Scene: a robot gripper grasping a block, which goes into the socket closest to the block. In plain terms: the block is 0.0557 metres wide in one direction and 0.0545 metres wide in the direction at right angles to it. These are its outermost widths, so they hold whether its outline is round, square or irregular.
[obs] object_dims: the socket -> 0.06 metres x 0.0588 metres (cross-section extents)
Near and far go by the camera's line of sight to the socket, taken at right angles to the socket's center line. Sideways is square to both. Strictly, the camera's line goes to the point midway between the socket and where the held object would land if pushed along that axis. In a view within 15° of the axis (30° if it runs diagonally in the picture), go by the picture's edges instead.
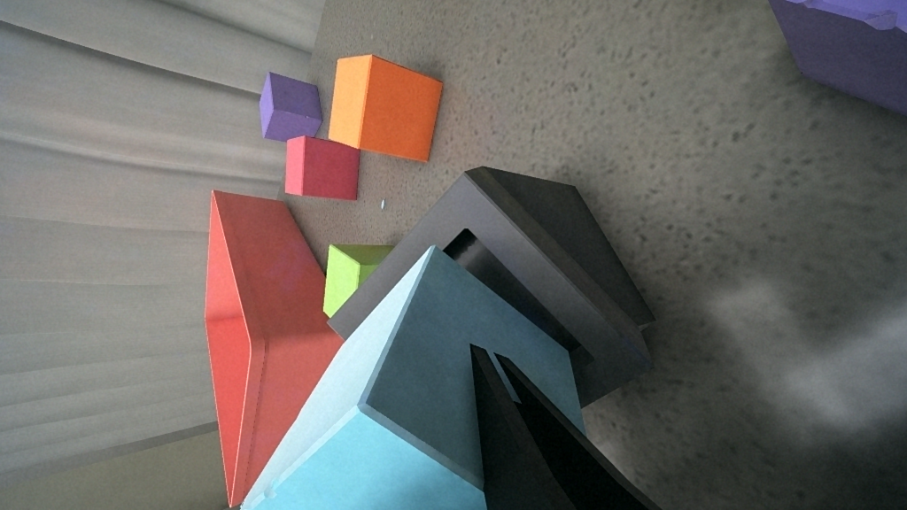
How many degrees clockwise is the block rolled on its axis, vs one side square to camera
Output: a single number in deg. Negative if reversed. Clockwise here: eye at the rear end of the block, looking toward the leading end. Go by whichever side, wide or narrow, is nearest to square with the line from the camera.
+29
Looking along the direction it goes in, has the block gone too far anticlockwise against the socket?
Yes
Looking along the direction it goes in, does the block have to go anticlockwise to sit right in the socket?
No
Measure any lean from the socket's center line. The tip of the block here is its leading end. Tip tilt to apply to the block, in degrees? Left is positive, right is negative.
-11°
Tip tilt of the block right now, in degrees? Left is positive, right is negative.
+11°
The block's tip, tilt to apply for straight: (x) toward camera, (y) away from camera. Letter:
y
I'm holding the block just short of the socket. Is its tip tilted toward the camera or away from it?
Toward the camera.
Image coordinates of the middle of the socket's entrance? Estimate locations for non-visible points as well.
[469, 342]
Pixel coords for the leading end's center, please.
[449, 348]
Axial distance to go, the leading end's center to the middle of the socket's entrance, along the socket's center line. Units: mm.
8 mm
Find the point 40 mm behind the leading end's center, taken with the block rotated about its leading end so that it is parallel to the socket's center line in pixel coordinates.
[398, 439]
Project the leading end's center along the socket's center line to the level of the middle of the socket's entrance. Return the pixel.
[456, 335]
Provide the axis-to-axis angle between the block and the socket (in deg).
12°
